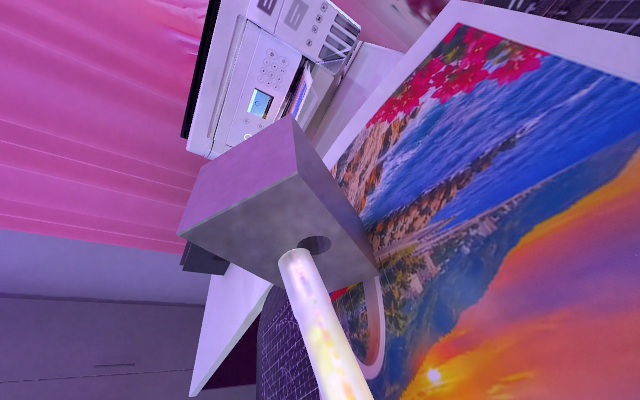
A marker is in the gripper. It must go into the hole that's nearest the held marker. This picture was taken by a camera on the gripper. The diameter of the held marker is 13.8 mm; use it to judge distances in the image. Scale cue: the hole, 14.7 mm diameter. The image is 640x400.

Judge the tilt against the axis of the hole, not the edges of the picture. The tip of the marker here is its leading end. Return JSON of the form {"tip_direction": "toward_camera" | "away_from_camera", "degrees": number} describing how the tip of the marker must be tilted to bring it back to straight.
{"tip_direction": "toward_camera", "degrees": 2}

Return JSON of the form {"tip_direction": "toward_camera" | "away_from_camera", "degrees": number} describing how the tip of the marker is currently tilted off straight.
{"tip_direction": "away_from_camera", "degrees": 2}

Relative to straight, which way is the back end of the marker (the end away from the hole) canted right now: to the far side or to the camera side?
Camera side

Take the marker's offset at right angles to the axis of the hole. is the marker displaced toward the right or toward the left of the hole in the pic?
toward the left

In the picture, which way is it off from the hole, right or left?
left

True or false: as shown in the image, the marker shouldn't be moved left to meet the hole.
True

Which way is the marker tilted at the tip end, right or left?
Left

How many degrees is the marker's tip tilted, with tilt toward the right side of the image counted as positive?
-15°

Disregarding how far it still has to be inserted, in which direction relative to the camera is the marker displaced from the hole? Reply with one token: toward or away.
away

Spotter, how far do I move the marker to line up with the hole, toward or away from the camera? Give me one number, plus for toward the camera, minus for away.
+2.8 mm
